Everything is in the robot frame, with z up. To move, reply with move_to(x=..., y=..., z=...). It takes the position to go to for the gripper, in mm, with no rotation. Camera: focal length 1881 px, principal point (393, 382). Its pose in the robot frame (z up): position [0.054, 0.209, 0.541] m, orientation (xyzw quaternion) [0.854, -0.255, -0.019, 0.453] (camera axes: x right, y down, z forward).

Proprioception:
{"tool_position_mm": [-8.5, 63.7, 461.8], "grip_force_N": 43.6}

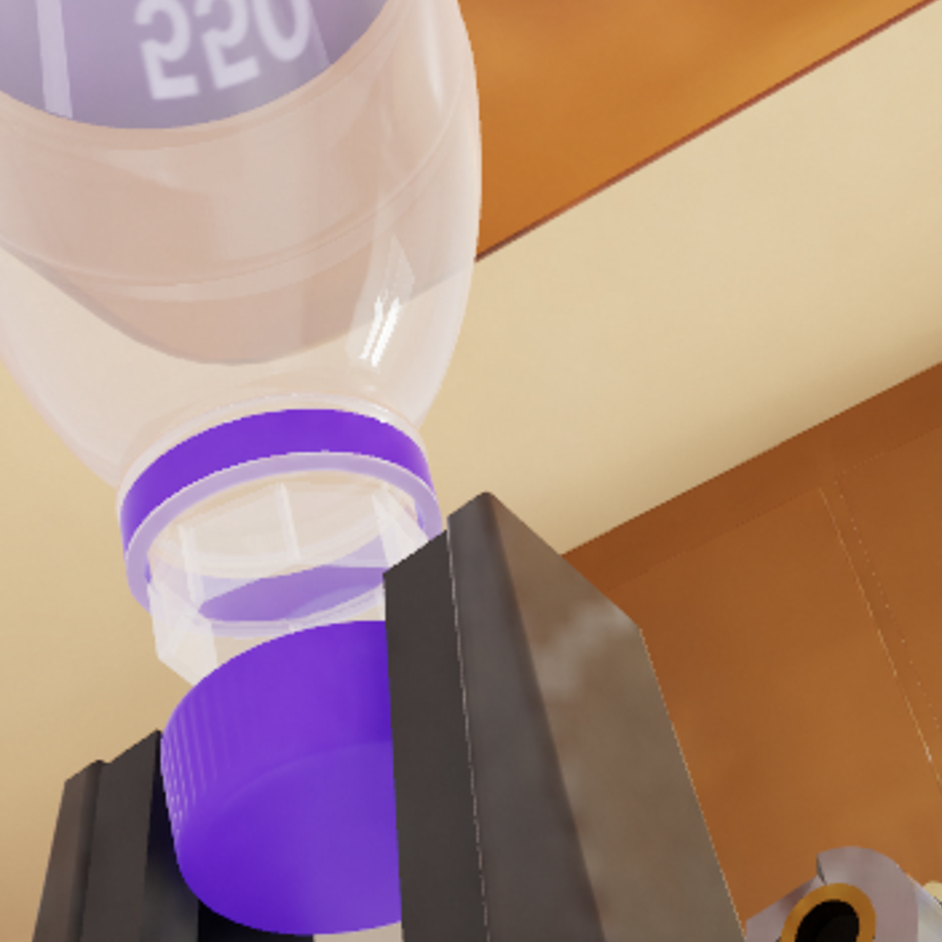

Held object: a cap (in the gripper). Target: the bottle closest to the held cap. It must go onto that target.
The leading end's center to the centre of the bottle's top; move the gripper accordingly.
move_to(x=-9.9, y=64.4, z=450.8)

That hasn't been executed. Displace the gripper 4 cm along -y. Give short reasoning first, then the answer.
Now at [-8.5, 63.7, 461.8]
Move by [0.0, -40.0, 0.0]
x: -8.5 + 0.0 = -8.5
y: 63.7 - 40.0 = 23.7
z: 461.8 + 0.0 = 461.8
Answer: move_to(x=-8.5, y=23.7, z=461.8)
